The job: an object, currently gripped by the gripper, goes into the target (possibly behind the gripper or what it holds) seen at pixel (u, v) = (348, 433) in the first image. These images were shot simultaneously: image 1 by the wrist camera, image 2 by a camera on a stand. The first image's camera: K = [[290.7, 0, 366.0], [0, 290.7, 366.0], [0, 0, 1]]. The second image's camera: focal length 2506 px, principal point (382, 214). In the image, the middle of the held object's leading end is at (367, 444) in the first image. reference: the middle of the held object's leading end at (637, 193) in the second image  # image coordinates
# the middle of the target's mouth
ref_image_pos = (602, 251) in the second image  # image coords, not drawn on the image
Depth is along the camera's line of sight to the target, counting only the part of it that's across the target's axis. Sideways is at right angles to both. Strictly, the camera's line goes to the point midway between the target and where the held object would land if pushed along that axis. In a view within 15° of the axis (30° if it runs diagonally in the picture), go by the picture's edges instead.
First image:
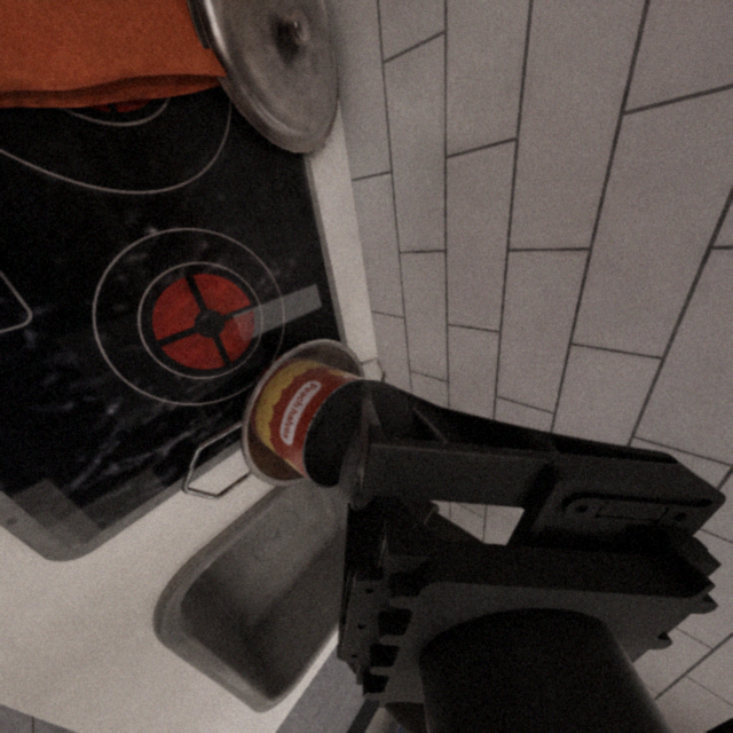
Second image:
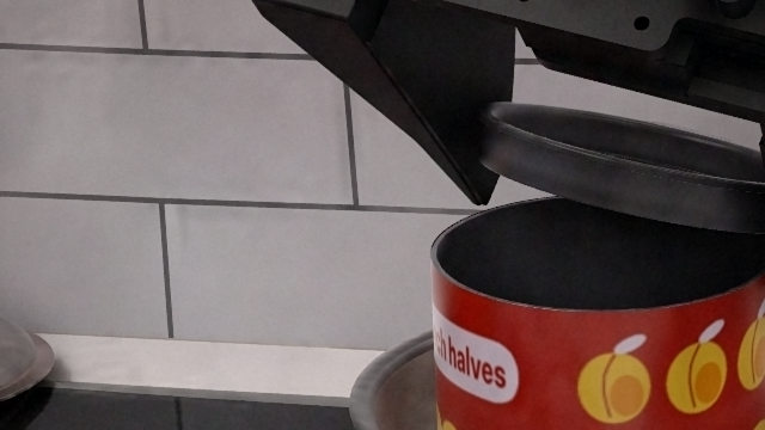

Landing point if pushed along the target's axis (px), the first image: (354, 437)
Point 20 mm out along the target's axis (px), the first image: (374, 447)
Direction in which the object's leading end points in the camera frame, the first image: [-0.87, -0.30, 0.38]

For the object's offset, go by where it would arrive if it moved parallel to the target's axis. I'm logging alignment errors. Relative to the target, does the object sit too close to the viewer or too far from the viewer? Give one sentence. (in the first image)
It sits too far from the viewer.

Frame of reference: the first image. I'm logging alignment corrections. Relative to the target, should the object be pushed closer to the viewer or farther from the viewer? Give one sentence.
It should be pushed closer to the viewer.

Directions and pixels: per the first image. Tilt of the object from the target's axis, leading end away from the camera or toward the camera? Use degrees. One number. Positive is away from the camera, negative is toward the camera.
-16

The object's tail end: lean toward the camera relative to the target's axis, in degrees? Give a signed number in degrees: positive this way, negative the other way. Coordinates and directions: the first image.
-16
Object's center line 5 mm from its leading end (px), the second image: (643, 167)
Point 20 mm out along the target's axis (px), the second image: (599, 149)
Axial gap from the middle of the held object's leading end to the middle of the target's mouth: 10.5 mm
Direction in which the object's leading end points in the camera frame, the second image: [-0.20, 0.97, 0.17]
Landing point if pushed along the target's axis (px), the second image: (638, 246)

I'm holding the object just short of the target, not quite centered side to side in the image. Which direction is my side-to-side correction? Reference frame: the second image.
Leftward.

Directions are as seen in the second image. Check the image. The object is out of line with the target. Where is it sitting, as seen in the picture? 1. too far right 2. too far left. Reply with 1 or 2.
1
